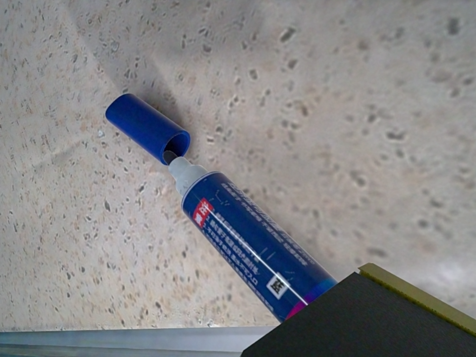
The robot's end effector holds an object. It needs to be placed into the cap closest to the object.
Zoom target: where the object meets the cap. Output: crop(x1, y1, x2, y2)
crop(110, 70, 250, 210)
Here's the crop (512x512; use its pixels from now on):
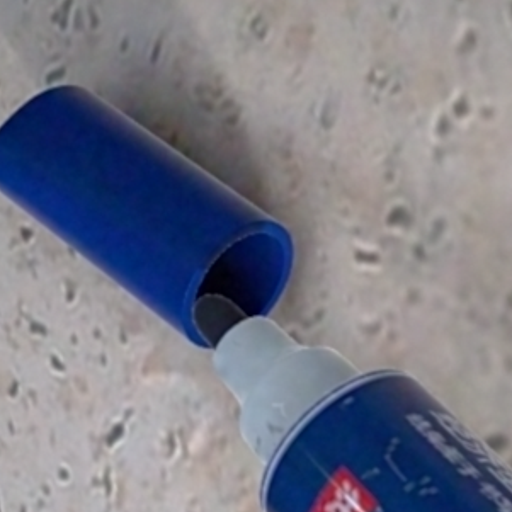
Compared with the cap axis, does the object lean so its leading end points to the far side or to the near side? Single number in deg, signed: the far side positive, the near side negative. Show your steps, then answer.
If it were straight, the object would be seen about 55° from end-on
It's seen about 51° from end-on
Its rear end leans 55 - 51 = 4° to the near side, so its leading end points to the far side
Final answer: +4
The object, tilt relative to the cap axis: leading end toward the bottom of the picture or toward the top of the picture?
Up
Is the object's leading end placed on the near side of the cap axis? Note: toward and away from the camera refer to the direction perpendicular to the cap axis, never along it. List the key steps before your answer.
Leading end at (200, 301), cap at (240, 286)
Gap along the axis ≈ 3.8 mm
Pushed straight in, it lands at (175, 282)
Its miss has a component of 54.1 px to the near side
Scale that way ≈ 5.77 px/mm
Offset = 54.1 / 5.77 = 9.4 mm
Final answer: Yes
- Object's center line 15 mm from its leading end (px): (288, 392)
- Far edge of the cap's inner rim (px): (266, 306)
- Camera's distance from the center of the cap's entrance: 16.5 cm
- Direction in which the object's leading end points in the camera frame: [-0.63, -0.60, 0.50]
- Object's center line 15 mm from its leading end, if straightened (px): (306, 382)
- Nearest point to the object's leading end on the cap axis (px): (265, 304)
